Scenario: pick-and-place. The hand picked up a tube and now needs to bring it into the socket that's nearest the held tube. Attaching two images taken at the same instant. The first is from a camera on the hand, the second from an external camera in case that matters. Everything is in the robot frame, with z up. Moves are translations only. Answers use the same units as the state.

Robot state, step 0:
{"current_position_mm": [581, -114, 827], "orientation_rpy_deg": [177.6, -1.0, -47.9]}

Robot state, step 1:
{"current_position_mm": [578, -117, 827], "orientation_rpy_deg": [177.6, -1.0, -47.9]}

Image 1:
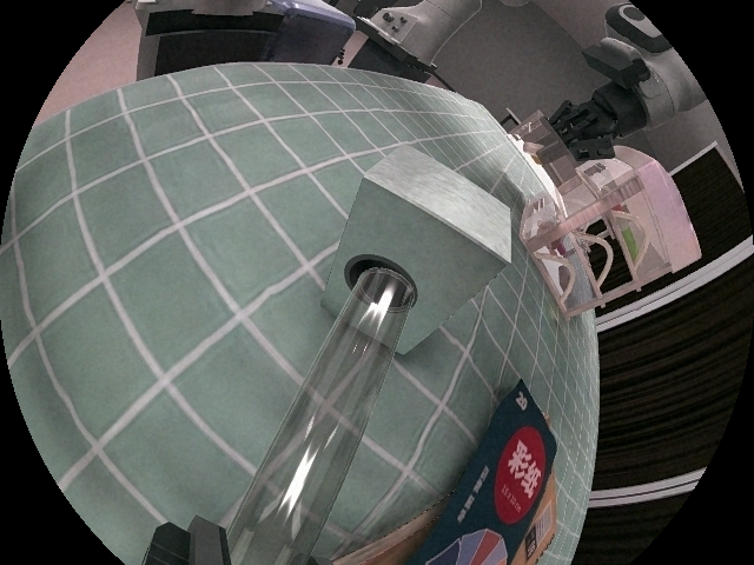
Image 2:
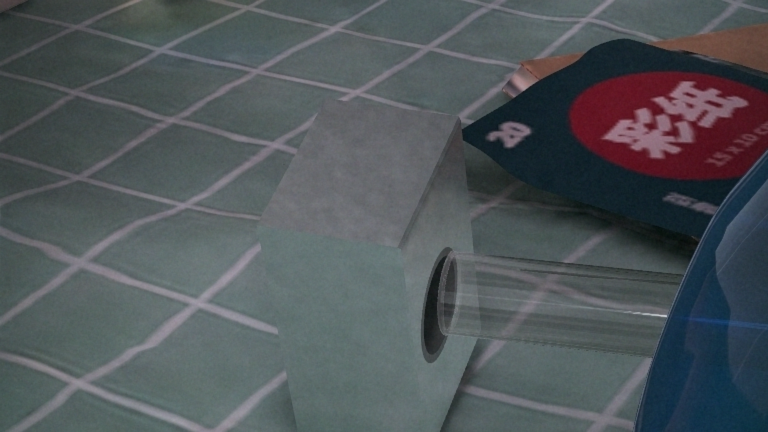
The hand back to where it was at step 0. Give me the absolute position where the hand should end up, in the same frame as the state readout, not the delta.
[581, -114, 827]
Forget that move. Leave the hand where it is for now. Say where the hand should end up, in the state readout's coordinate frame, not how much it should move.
[578, -117, 827]
